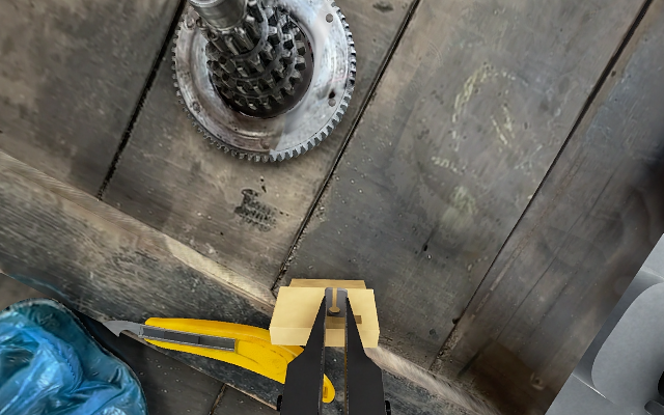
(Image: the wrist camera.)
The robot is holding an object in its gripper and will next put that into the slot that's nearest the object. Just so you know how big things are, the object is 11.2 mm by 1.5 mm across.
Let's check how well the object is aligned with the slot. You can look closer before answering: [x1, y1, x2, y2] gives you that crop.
[290, 250, 400, 360]
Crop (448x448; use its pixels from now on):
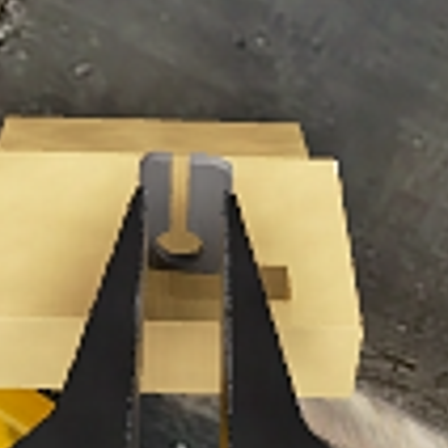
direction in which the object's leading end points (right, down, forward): [0.00, 0.88, 0.48]

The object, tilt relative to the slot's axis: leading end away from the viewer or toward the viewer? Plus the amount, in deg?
0°

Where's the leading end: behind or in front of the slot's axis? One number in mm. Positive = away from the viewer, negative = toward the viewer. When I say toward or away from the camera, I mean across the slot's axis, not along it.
0.4
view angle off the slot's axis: 39°

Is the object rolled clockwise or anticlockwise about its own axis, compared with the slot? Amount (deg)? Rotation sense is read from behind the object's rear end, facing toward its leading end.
clockwise, 4°
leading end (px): (184, 268)
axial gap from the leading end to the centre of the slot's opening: 1.2 mm
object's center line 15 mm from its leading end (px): (185, 182)
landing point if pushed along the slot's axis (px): (184, 275)

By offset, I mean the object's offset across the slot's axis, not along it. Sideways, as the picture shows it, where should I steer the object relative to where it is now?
Further right

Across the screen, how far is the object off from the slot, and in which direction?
5.6 mm to the left

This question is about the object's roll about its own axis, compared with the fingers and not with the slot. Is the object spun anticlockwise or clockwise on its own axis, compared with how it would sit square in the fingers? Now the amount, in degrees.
clockwise, 3°
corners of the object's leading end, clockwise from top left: (142, 260), (227, 266), (227, 277), (140, 270)
